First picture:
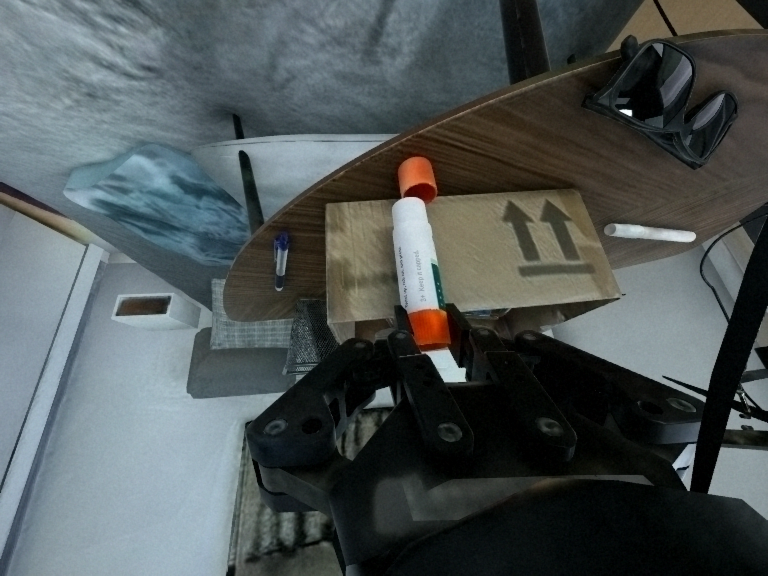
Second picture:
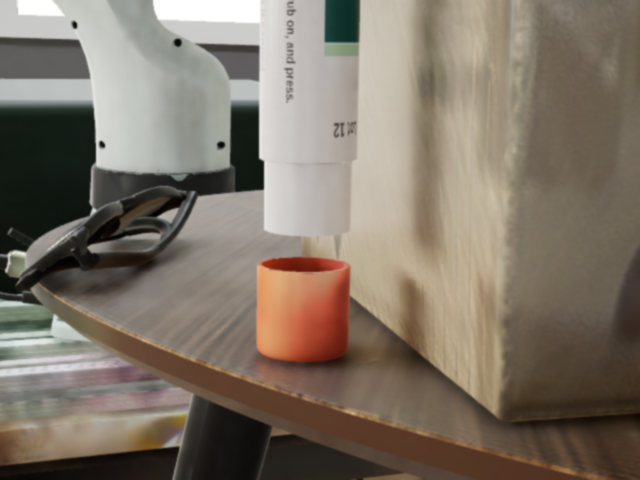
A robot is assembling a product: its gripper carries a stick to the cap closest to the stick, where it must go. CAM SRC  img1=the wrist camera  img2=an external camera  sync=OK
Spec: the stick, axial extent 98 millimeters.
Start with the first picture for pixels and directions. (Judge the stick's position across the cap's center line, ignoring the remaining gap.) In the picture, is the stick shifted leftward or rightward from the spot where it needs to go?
It's shifted leftward.
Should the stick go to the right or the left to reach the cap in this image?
The right
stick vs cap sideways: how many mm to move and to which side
9.3 mm, right
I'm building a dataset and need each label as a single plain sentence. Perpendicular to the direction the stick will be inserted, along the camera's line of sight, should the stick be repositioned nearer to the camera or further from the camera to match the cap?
It should be repositioned further from the camera.
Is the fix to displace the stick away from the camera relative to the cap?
Yes
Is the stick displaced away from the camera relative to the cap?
No
